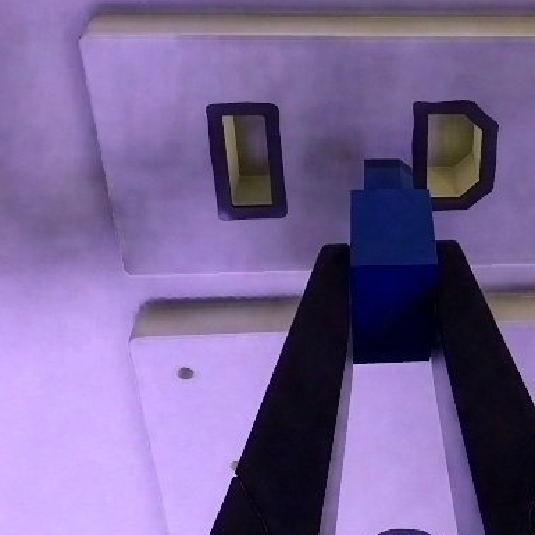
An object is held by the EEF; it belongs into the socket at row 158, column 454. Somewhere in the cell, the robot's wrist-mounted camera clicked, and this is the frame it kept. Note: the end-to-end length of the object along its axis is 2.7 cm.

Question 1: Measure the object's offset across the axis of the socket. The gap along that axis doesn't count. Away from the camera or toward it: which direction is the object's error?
Toward the camera.

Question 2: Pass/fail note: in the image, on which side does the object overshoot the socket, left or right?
Left

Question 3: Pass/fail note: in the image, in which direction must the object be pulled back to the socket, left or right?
Right

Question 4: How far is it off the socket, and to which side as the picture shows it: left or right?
12.4 mm to the left

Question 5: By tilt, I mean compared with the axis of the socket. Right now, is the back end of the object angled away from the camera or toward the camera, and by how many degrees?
Away from the camera, 6 degrees

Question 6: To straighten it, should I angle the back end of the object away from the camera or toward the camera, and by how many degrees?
Toward the camera, 6 degrees

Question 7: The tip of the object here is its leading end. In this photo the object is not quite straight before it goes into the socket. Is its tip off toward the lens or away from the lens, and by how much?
Toward the lens, 6°
